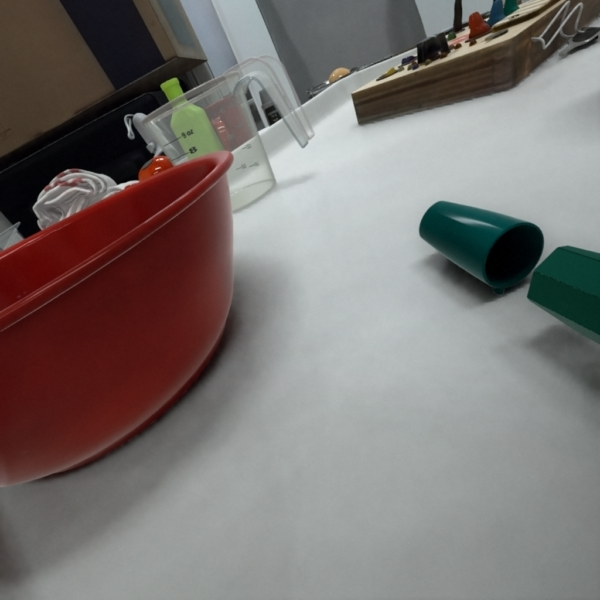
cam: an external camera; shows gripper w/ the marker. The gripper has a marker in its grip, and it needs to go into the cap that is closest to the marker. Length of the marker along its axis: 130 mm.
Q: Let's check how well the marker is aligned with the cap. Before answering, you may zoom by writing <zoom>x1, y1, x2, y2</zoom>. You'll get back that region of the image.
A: <zoom>360, 120, 600, 360</zoom>
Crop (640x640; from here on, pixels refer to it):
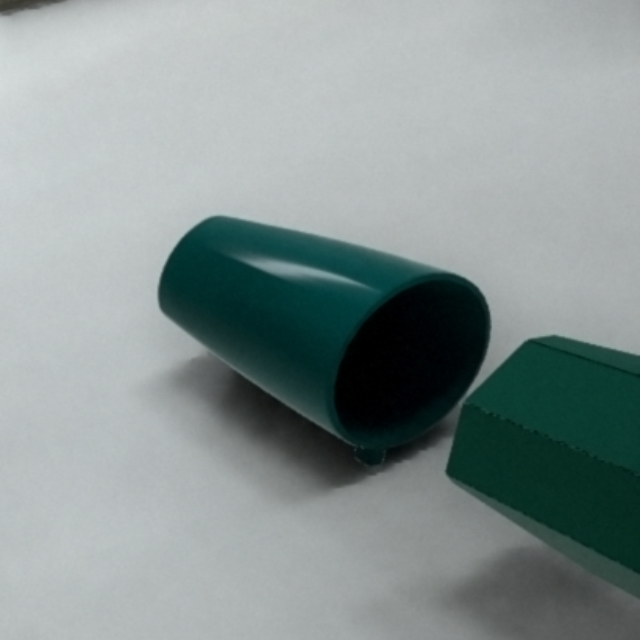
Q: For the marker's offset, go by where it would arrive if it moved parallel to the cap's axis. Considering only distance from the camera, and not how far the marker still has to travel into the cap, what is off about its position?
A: It is too close to the camera
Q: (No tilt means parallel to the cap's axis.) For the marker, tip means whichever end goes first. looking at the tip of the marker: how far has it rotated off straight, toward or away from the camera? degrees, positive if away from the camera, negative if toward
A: +2°
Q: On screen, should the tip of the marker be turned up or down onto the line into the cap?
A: up
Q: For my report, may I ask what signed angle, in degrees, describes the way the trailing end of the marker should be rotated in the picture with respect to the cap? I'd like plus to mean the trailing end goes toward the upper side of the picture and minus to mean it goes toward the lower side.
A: -2°
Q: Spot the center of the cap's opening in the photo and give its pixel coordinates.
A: (408, 365)
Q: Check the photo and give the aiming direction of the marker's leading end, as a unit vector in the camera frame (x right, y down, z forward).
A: [-0.22, -0.42, 0.88]
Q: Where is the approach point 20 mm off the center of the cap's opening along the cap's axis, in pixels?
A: (607, 456)
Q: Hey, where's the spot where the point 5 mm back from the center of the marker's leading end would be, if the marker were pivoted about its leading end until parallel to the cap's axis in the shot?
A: (595, 452)
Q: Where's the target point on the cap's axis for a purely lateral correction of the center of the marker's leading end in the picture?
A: (578, 443)
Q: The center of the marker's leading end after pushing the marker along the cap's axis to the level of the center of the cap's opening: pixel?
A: (367, 347)
